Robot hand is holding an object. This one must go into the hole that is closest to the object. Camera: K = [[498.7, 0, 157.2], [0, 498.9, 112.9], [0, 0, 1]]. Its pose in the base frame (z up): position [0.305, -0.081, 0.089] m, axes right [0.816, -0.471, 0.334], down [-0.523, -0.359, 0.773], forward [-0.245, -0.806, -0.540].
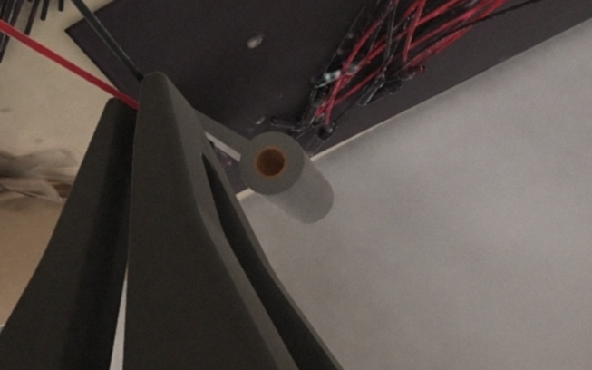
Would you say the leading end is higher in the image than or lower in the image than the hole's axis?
lower
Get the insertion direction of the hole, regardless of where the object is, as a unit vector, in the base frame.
[0.00, -1.00, 0.00]
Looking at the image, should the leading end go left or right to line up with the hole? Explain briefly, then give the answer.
Leading end at (225, 164), hole at (270, 162)
Gap along the axis ≈ 11.2 mm
Pushed straight in, it lands at (240, 176)
Its miss has a component of 30.4 px left
Scale that way ≈ 3.78 px/mm
Offset = 30.4 / 3.78 = 8.0 mm
=> right
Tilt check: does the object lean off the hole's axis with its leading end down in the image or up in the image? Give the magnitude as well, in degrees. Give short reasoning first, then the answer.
Leading end at (225, 164)
50 mm back along its center line: (107, 85)
If it were straight, that would be at (113, 78)
The difference has a component of 5.1 px down in the image
At about 5.49 px/mm, that's 5.1 / 5.49 = 0.9 mm
Its rear end leans asin(0.9 / 50) = 1° that way, so its leading end points up in the image
=> up, 1°
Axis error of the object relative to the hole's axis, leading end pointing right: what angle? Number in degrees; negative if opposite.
1
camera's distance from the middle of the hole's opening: 13.1 cm
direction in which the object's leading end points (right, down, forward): [0.49, 0.34, 0.80]
